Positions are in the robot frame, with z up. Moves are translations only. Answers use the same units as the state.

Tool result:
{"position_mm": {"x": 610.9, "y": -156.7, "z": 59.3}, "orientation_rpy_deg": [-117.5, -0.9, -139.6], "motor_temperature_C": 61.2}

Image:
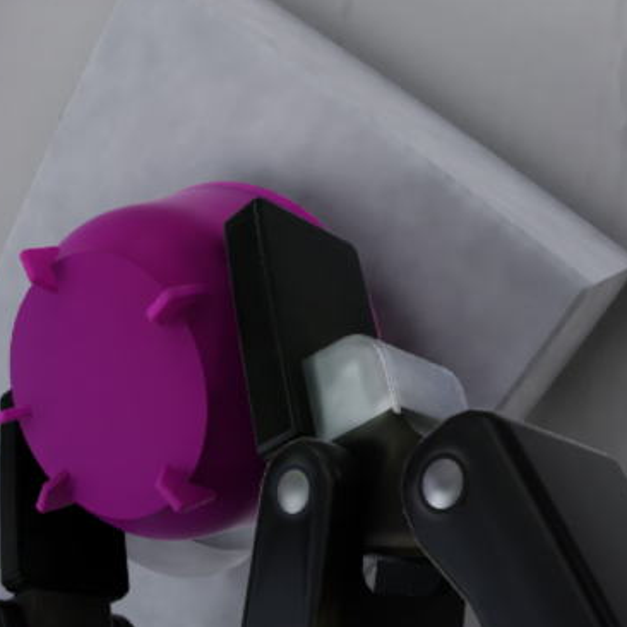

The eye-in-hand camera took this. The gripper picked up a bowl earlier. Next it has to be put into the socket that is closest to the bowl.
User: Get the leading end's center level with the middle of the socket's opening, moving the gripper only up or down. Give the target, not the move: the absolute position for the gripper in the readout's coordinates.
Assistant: {"x": 610.9, "y": -156.7, "z": 52.0}

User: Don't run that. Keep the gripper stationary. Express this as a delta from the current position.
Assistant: {"x": 0.0, "y": 0.0, "z": 0.0}
